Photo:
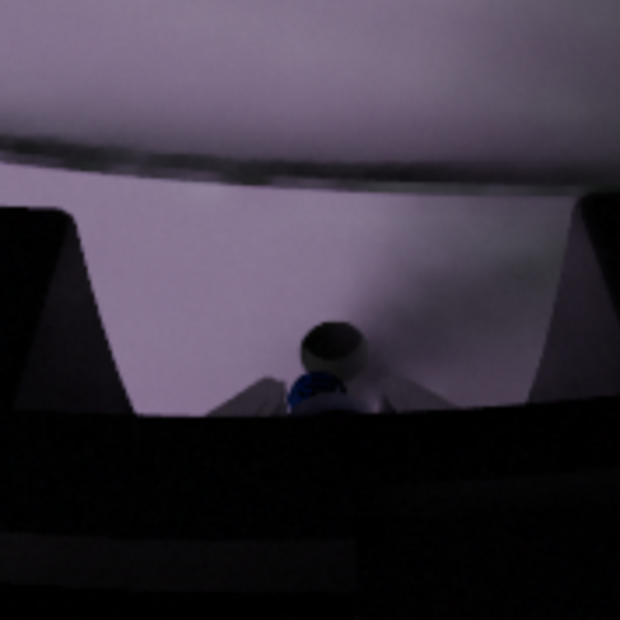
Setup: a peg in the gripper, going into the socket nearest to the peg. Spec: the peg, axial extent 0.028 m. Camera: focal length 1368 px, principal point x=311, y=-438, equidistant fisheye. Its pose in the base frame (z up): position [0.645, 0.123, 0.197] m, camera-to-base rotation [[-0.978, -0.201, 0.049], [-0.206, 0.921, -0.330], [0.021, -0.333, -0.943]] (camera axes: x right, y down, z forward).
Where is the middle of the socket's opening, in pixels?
x=334, y=352
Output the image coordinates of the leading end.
x=317, y=397
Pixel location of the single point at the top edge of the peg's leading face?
x=317, y=369
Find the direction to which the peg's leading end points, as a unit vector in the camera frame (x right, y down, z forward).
[-0.07, 0.34, 0.94]
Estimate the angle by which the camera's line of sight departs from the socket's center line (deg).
14 degrees
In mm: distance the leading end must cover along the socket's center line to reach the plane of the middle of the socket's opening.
Can't tell exactly from nearly end-on: roughly 0 to 5 mm. A look from the side would settle it.
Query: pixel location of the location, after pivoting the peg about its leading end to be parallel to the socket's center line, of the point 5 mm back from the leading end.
x=318, y=407
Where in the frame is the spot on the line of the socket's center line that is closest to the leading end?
x=335, y=356
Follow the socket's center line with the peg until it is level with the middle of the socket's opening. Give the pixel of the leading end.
x=317, y=394
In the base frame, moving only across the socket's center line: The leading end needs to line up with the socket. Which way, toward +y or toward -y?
-y
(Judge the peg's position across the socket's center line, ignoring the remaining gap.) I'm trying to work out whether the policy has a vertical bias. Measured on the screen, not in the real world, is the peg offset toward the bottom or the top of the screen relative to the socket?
Bottom
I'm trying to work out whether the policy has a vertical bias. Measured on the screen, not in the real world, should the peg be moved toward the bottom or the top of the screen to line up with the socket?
Top
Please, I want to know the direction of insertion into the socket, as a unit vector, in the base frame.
[0.00, 0.00, -1.00]
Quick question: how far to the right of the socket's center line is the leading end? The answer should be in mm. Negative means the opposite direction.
-2.3
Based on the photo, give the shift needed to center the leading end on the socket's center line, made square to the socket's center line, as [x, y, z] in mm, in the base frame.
[-1.1, -6.3, 0.0]
